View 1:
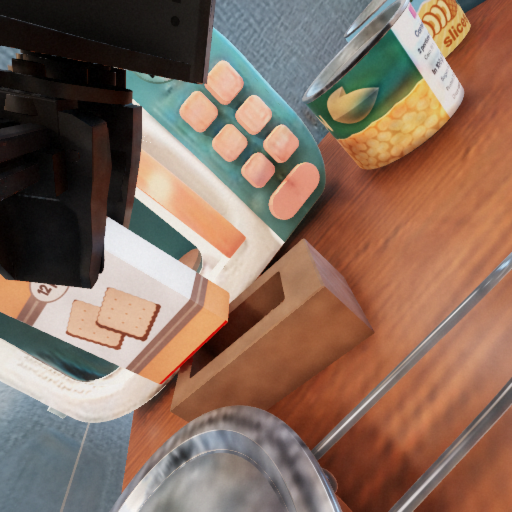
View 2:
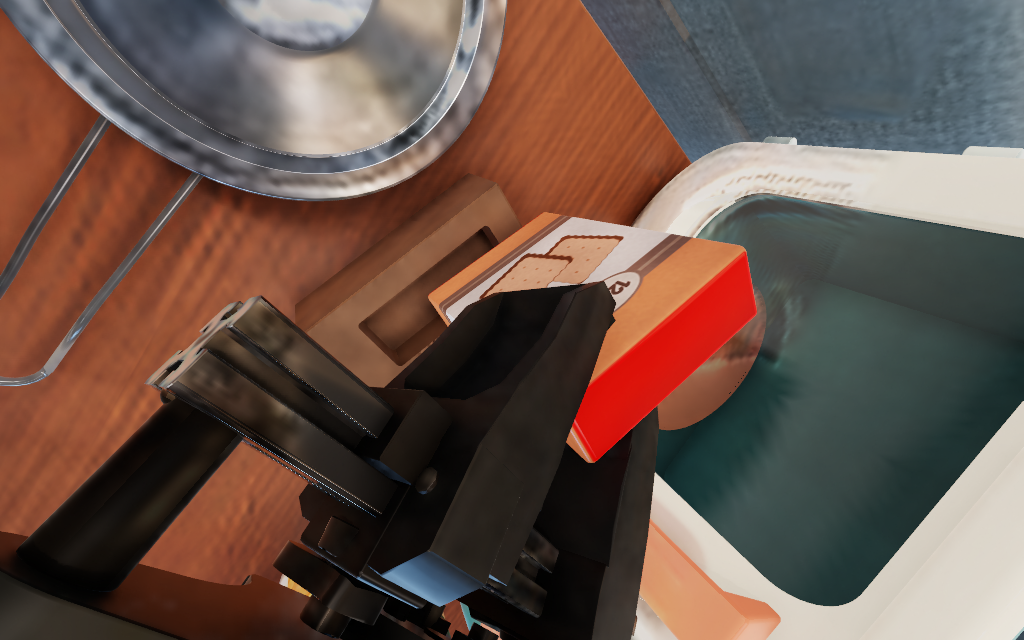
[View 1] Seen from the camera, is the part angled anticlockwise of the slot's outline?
No
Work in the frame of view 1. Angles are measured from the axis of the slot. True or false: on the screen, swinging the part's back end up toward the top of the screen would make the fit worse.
False
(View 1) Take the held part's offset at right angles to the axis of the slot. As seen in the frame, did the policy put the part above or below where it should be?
Below
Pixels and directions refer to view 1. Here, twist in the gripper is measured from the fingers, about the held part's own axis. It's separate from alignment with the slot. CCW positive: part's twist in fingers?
-6°
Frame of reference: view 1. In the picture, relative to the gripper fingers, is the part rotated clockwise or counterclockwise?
It's rotated clockwise.
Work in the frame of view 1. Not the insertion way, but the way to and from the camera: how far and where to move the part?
13.8 mm closer to the camera
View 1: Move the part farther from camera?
No
